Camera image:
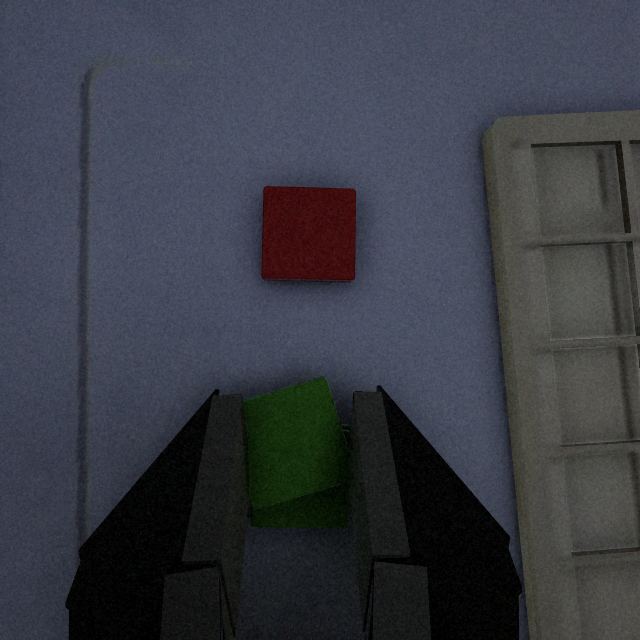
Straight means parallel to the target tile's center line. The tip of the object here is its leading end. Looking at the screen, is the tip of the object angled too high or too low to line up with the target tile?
Too high

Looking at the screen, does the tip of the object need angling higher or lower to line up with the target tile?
Lower

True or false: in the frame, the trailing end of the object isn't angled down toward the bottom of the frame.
False

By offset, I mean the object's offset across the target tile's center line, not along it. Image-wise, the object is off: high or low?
High

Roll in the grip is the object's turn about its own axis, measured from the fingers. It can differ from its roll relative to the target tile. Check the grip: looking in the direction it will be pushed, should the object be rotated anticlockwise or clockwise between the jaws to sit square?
It should be rotated clockwise between the jaws.

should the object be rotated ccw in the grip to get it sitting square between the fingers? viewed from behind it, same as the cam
no

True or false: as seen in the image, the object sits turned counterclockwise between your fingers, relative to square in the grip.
True

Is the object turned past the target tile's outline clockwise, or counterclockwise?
counterclockwise

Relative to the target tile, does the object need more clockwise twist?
Yes.

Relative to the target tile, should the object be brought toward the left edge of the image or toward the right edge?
It should be brought toward the right edge.
